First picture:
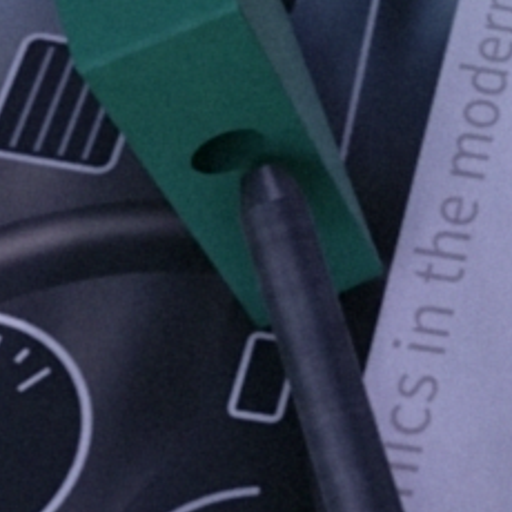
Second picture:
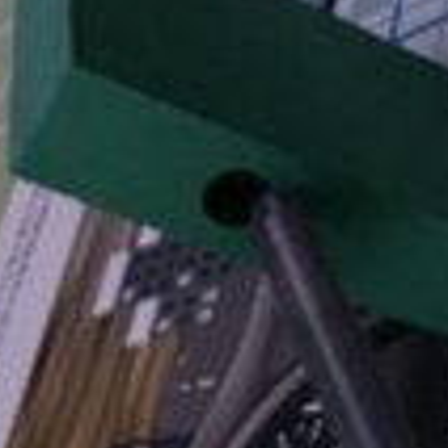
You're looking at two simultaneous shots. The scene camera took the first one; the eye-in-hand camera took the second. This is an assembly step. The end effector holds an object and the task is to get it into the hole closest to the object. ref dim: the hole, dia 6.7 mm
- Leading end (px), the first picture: (261, 173)
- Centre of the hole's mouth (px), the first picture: (228, 151)
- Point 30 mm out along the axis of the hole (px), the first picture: (330, 446)
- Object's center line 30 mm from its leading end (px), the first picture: (360, 493)
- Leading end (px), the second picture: (270, 206)
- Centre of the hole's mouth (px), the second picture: (237, 199)
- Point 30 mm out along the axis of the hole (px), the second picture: (284, 420)
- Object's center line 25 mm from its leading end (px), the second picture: (362, 412)
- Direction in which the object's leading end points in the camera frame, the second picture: [-0.37, -0.67, 0.65]
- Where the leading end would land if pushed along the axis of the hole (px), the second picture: (267, 193)
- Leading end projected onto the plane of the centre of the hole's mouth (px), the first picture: (255, 154)
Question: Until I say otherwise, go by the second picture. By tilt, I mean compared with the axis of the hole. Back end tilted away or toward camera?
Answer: away
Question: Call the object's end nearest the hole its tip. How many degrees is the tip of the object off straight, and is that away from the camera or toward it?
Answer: 11°, toward the camera
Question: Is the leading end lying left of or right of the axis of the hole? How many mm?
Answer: Right, 2.9 mm
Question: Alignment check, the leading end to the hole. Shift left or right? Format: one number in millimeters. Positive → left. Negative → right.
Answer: 2.9
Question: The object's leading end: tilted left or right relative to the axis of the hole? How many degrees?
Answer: Left, 8°
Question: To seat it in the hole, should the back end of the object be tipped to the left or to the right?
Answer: left
